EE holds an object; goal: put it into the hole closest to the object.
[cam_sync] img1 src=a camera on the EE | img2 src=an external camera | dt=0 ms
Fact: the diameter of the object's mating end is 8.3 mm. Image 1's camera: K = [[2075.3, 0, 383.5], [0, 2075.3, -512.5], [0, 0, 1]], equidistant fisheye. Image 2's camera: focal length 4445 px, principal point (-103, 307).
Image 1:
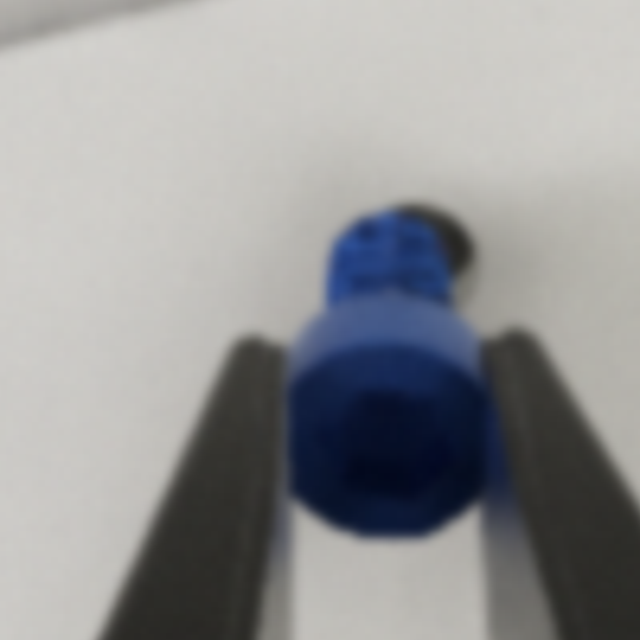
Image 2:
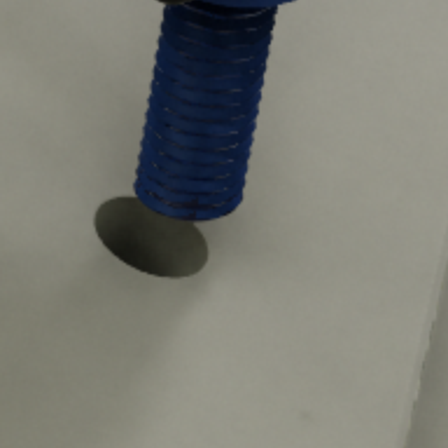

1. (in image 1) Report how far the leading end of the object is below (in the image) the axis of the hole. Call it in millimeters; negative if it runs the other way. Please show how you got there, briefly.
Leading end at (388, 265), hole at (412, 267)
Gap along the axis ≈ 3.9 mm
Pushed straight in, it lands at (390, 256)
Its miss has a component of 11.2 px up in the image
Scale that way ≈ 13.84 px/mm
Offset = 11.2 / 13.84 = 0.8 mm
Answer: -0.8
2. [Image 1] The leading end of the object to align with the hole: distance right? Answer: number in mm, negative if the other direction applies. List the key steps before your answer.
Leading end at (388, 265), hole at (412, 267)
Gap along the axis ≈ 3.9 mm
Pushed straight in, it lands at (390, 256)
Its miss has a component of 23.0 px left
Scale that way ≈ 14.35 px/mm
Offset = 23.0 / 14.35 = 1.6 mm
Answer: 1.6
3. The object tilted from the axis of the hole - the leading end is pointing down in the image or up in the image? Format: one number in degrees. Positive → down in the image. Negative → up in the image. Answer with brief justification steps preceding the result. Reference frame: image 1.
Leading end at (388, 265)
20 mm back along its center line: (384, 386)
If it were straight, that would be at (378, 319)
The difference has a component of 69.0 px down in the image
At about 16.23 px/mm, that's 69.0 / 16.23 = 4.3 mm
Its rear end leans asin(4.3 / 20) = 12° that way, so its leading end points up in the image
Answer: -12
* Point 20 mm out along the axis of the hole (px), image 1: (407, 320)
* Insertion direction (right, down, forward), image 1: [0.03, 0.21, 0.98]
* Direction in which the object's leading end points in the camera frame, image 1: [0.01, 0.00, 1.00]
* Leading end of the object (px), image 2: (187, 194)
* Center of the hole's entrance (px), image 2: (152, 235)
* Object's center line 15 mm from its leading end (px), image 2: (218, 23)
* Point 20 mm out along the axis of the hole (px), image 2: (245, 31)
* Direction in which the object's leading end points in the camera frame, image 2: [-0.12, 0.82, 0.56]
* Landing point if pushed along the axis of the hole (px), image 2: (170, 232)
